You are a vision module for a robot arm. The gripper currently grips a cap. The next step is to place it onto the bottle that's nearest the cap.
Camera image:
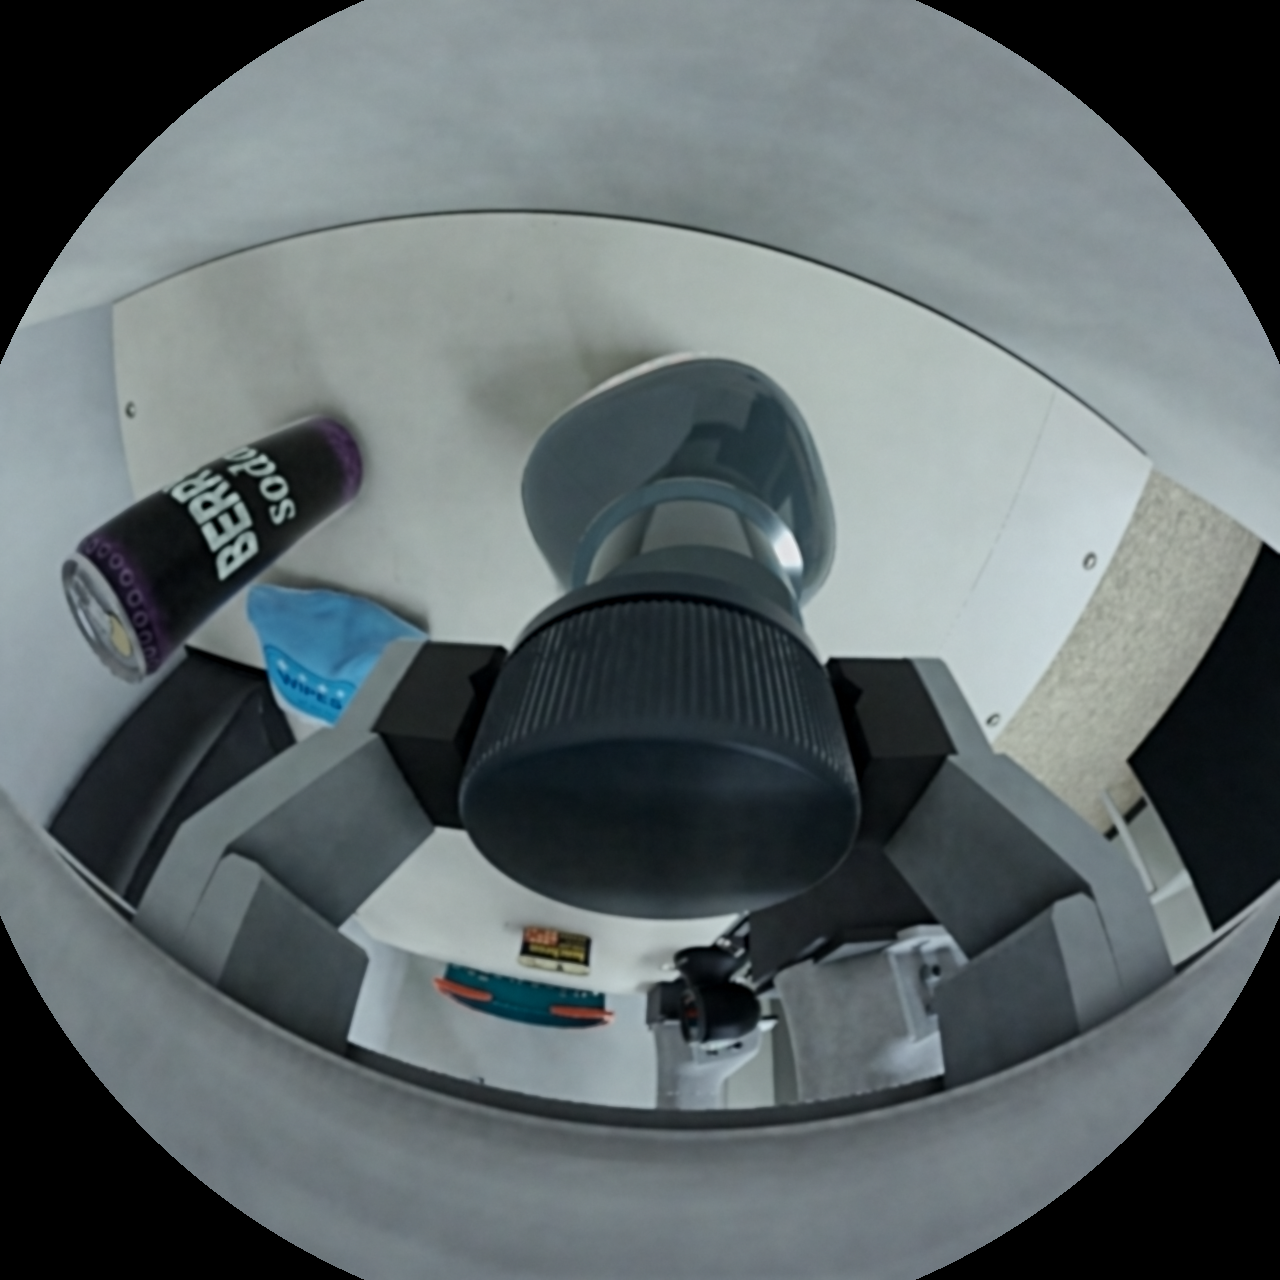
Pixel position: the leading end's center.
(663,716)
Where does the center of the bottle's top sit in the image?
(689,652)
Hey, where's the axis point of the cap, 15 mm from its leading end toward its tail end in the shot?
(658,826)
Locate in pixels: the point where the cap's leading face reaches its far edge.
(665,804)
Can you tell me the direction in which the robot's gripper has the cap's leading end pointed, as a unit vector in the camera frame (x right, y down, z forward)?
[0.06, -0.62, 0.78]
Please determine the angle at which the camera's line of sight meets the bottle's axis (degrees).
37 degrees
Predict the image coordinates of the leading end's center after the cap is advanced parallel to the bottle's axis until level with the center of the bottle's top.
(665,652)
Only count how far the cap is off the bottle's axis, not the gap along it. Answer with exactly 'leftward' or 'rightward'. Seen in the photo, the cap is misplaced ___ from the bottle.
leftward
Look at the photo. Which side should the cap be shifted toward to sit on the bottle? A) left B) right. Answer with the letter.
B
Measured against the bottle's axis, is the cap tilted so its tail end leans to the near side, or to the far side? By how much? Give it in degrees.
Far side, 2 degrees
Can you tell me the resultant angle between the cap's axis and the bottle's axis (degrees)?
2 degrees
